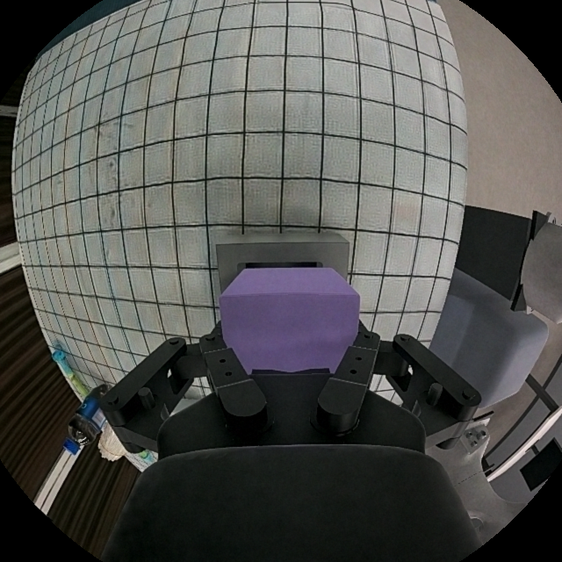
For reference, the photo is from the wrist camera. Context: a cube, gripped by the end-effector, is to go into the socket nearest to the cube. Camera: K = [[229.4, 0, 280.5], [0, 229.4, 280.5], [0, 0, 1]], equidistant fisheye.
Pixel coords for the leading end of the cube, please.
(289, 309)

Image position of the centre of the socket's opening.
(280, 301)

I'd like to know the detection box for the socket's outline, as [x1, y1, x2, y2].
[236, 261, 323, 334]

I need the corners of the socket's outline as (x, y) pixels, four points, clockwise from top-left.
(236, 262), (323, 261), (319, 333), (243, 334)

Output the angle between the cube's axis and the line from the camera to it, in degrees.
21

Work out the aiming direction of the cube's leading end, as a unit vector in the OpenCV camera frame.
[0.02, -0.24, 0.97]

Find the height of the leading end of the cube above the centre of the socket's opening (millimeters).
17.8

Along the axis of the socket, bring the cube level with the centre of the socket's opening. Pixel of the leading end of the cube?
(289, 300)

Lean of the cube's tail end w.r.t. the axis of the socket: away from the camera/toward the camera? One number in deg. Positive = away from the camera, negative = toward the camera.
-7

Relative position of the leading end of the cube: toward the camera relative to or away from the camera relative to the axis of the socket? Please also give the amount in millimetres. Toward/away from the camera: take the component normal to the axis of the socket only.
1.0 mm toward

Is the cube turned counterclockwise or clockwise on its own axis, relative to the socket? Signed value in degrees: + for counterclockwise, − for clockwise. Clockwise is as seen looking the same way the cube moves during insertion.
0
